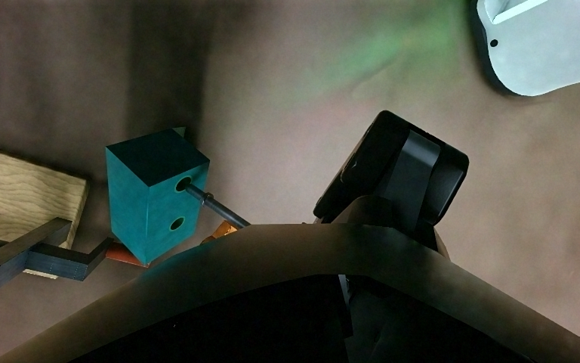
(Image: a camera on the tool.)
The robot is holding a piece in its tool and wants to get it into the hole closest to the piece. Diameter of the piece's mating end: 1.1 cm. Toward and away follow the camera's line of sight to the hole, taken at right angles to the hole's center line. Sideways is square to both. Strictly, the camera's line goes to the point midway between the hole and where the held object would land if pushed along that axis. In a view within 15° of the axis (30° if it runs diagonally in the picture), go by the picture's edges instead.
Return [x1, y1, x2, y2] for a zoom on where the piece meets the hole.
[140, 160, 240, 260]
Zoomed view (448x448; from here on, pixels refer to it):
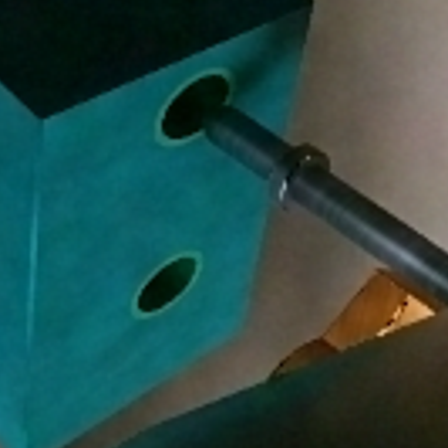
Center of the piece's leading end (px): (212, 117)
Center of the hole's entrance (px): (195, 107)
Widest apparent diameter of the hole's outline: 82 px
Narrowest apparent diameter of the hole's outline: 41 px
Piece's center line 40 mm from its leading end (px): (389, 240)
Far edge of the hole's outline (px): (210, 120)
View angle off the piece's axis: 55 degrees
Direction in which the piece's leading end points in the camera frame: [-0.82, -0.48, 0.33]
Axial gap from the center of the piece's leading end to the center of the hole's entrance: 1 mm
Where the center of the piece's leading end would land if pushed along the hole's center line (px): (206, 112)
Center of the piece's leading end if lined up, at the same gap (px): (201, 112)
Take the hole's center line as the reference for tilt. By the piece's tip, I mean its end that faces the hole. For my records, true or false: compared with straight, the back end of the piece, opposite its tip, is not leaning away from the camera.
True
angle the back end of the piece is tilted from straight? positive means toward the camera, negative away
+6°
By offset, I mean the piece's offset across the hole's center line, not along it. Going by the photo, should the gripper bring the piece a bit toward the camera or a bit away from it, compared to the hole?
A bit toward the camera, 4 mm.
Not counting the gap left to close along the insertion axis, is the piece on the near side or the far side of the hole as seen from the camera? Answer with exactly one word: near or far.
far
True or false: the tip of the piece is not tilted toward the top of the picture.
True
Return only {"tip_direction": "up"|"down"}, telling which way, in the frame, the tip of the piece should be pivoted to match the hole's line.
{"tip_direction": "up"}
